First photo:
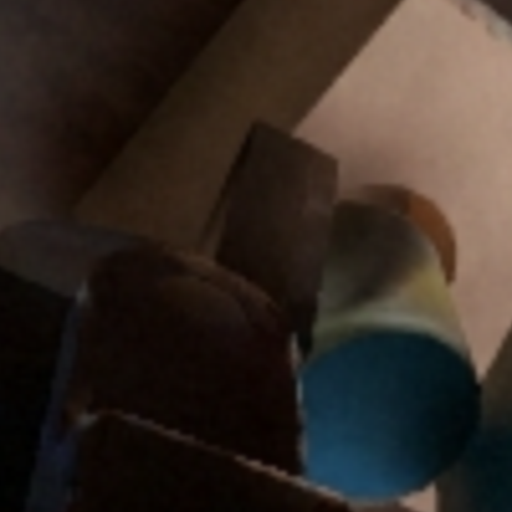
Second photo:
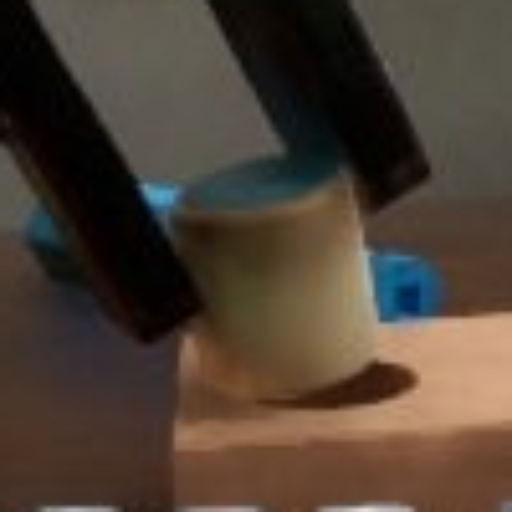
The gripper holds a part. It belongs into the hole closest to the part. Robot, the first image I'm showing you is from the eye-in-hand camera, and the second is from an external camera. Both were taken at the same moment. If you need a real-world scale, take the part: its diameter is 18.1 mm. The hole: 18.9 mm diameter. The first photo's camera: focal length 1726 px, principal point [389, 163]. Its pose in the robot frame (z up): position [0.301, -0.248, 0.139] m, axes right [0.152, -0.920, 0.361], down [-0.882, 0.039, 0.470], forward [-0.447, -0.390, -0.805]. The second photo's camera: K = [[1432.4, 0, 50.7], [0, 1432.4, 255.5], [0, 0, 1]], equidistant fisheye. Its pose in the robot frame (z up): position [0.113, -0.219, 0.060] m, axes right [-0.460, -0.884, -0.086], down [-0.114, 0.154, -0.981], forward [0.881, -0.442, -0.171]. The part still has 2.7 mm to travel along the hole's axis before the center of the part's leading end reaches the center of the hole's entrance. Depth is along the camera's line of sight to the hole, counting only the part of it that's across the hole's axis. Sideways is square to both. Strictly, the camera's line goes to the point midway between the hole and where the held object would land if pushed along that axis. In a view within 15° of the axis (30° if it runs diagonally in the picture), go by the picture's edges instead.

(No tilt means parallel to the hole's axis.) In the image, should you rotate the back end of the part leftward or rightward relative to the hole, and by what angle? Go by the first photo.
Rightward, 11°

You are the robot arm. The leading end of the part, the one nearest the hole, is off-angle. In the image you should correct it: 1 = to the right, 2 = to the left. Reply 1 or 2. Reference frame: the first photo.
2

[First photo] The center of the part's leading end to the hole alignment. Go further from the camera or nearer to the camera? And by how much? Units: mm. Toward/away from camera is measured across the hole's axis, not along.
Further, 3 mm

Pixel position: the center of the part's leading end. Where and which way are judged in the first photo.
[337, 286]

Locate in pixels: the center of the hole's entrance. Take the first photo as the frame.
[358, 278]

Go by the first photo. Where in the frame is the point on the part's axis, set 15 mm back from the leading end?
[362, 393]

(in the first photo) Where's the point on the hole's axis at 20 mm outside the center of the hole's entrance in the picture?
[446, 411]

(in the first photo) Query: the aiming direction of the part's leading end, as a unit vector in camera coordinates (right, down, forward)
[-0.16, -0.50, 0.85]

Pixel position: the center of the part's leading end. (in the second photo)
[293, 361]

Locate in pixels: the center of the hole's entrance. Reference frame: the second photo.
[325, 382]

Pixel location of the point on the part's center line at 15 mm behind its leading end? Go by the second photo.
[263, 221]

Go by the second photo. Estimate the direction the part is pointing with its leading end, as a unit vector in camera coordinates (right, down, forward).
[0.25, 0.92, 0.29]

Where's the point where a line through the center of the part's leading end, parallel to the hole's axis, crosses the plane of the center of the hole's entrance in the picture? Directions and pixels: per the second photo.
[294, 386]

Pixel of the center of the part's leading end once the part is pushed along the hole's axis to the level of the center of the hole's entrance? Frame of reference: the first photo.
[327, 270]
